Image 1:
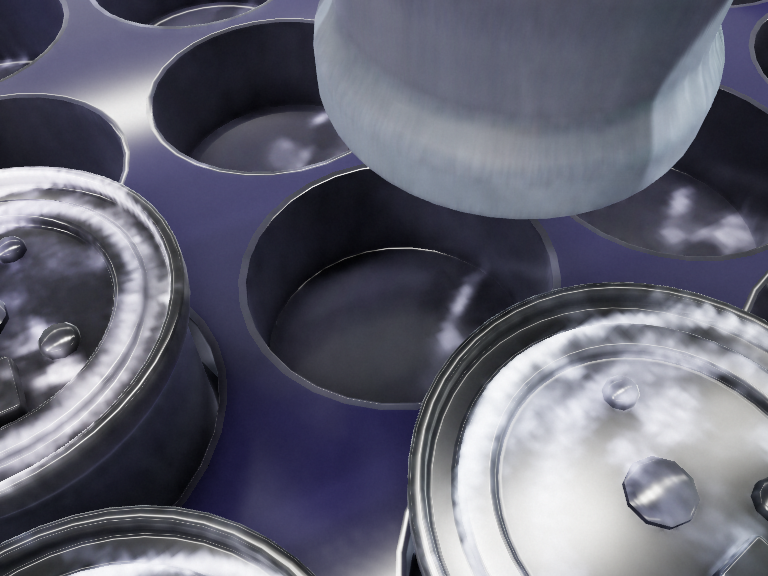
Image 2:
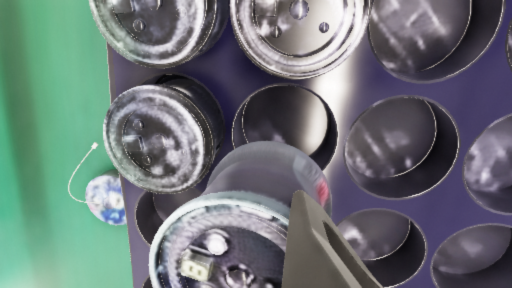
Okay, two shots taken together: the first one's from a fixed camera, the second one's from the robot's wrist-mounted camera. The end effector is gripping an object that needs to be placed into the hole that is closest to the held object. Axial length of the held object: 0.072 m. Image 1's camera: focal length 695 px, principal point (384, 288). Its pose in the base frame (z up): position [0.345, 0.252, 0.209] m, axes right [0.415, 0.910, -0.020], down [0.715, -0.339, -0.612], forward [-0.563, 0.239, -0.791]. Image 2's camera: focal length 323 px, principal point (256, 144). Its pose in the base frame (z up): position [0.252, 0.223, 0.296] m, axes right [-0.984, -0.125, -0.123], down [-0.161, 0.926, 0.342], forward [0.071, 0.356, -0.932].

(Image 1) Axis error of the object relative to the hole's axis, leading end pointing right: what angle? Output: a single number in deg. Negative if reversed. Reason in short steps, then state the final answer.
Leading end at (506, 73)
10 mm back along its center line: (514, 28)
If it were straight, that would be at (513, 24)
The difference has a component of 1.2 px right
At about 5.75 px/mm, that's 1.2 / 5.75 = 0.2 mm
Its back end leans asin(0.2 / 10) = 1° that way, so its leading end points left
So: -1

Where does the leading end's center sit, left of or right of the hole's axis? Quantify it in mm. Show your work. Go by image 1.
Leading end at (506, 73), hole at (399, 268)
Gap along the axis ≈ 50.0 mm
Pushed straight in, it lands at (482, 248)
Its miss has a component of 81.4 px right
Scale that way ≈ 4.14 px/mm
Offset = 81.4 / 4.14 = 19.7 mm
So: Right, 19.7 mm

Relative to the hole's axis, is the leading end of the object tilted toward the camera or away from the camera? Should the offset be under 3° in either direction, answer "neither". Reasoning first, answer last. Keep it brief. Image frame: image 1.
If it were straight, the object would be seen about 55° from end-on
It's seen about 50° from end-on
Its back end leans 55 - 50 = 5° toward the camera, so its leading end points away from the camera
So: Away

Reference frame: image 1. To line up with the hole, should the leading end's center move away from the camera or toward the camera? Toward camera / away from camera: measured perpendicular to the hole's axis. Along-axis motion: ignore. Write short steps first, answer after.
Image 1: leading end at (506, 73), hole at (399, 268)
Image 2: leading end at (269, 198), hole at (283, 137)
Let g be the gap along the axis, d the offset away from image 1's camera, and s the offset to the right in image 1
s ≈ 19.6 mm
In image 1 it looks 36.4 mm out along the axis: 0.63 g + 0.77 d - 0.07 s = 36.4
In image 2 it looks -3.8 mm across the axis (right is positive): 0.84 d - 0.54 s = -3.8
Solving: g = 50.1 mm, d = 8.1 mm
So: Toward

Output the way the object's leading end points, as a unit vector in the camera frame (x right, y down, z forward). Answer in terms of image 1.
[0.01, 0.53, 0.85]

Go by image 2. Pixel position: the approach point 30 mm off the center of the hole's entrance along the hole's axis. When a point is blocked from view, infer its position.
(281, 153)

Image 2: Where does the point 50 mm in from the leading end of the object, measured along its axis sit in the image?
(249, 250)

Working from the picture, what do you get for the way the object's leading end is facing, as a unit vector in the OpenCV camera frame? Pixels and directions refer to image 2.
[0.21, -0.30, 0.93]

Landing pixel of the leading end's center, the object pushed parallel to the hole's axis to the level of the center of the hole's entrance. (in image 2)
(275, 163)
